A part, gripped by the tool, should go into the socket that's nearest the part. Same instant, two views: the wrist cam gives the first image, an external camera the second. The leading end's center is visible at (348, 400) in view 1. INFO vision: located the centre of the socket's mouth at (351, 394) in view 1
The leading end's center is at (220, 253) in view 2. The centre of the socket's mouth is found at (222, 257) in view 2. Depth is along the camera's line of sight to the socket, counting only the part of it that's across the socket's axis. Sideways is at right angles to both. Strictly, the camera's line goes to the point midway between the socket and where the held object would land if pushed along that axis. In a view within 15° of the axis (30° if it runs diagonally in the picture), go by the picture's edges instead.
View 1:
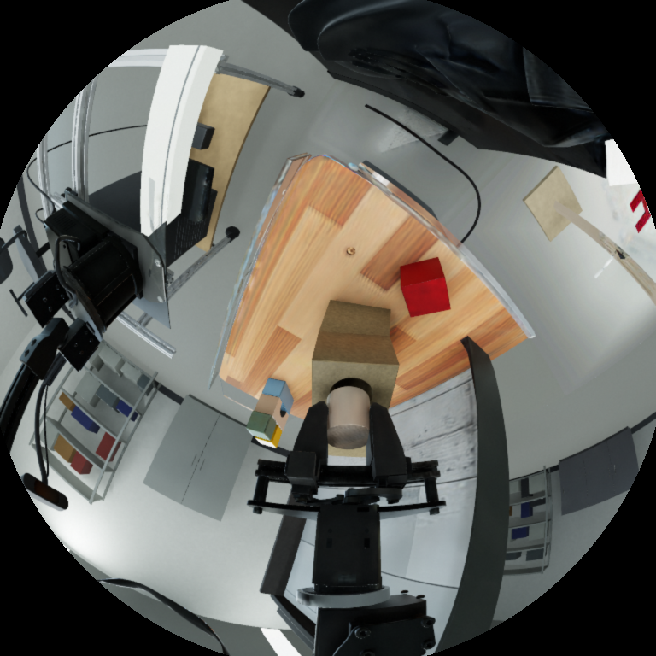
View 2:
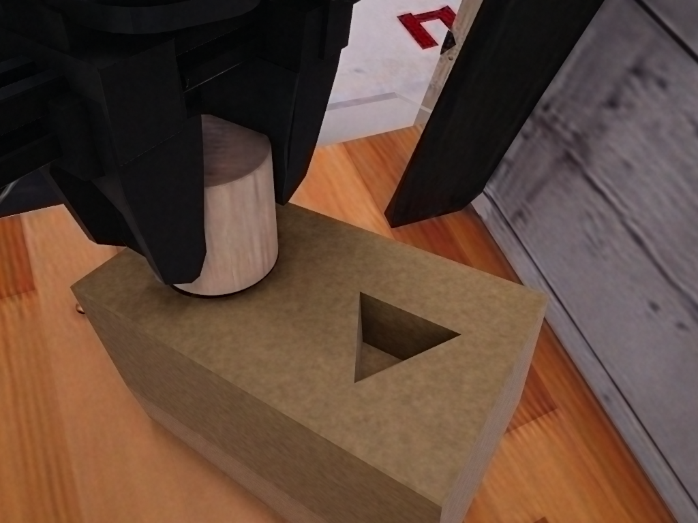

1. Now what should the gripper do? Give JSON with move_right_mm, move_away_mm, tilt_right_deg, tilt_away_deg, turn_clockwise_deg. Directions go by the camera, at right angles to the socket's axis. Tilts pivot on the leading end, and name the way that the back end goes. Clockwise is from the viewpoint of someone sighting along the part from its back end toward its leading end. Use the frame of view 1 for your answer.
{"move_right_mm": 2.1, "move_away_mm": -2.0, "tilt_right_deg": -1, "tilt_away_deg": -6, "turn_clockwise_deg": 0}
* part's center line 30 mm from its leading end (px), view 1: (348, 438)
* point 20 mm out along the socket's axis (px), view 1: (351, 415)
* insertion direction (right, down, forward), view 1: [0.07, -0.41, 0.91]
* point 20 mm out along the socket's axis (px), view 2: (203, 192)
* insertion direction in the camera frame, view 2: [0.05, 0.75, 0.66]
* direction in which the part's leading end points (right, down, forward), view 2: [-0.05, 0.72, 0.69]
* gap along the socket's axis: 3.7 mm
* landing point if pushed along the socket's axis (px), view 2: (223, 264)
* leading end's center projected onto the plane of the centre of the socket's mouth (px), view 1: (348, 397)
